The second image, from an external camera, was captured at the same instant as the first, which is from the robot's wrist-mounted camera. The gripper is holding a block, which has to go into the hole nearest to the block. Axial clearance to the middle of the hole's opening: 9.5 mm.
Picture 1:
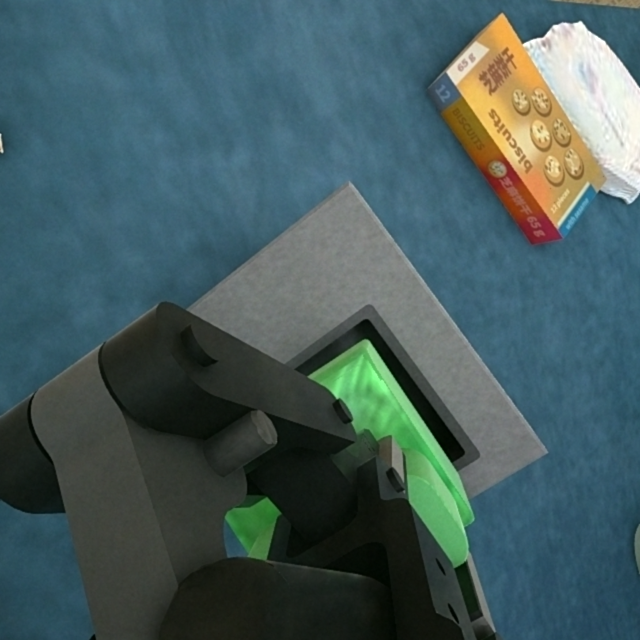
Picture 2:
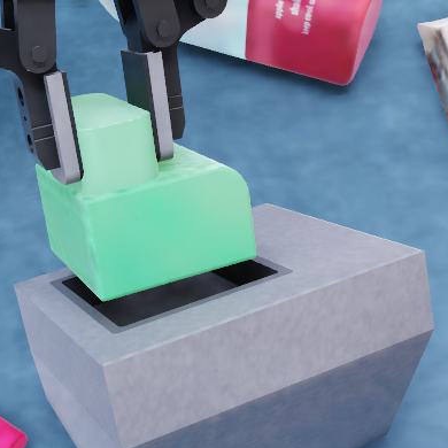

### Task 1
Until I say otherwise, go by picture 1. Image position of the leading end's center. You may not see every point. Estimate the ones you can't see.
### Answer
(339, 453)
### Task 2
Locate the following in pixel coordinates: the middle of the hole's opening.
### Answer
(344, 433)
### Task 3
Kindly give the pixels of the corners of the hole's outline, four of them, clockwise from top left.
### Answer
(230, 415), (367, 316), (467, 453), (323, 542)
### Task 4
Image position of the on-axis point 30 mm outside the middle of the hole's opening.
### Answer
(332, 464)
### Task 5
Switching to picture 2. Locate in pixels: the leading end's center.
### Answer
(148, 254)
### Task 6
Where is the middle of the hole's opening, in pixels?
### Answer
(163, 277)
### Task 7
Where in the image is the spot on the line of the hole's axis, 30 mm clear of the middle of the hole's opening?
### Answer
(147, 202)
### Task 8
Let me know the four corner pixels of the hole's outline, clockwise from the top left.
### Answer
(60, 281), (198, 236), (280, 272), (119, 327)
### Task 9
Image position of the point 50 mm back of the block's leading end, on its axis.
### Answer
(128, 126)
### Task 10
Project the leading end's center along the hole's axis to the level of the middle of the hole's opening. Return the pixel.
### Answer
(153, 277)
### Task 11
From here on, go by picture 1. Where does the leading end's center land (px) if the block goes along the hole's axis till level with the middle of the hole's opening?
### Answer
(342, 443)
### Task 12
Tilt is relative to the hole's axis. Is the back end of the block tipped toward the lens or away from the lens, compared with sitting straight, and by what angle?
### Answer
Toward the lens, 4°
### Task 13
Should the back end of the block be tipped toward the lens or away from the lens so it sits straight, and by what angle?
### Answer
Away from the lens, 4°
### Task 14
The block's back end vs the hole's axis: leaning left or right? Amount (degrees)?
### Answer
Right, 1°
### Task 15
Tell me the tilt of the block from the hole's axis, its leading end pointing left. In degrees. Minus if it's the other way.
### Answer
1
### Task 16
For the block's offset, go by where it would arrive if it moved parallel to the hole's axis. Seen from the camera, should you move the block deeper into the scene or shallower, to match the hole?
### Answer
Shallower
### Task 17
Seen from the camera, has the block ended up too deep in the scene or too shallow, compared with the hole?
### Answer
Too deep
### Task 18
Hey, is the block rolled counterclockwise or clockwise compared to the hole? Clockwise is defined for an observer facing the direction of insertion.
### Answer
Clockwise
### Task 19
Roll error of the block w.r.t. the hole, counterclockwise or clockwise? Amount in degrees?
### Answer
Clockwise, 2°
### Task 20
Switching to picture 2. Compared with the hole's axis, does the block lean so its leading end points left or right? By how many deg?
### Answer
Left, 3°
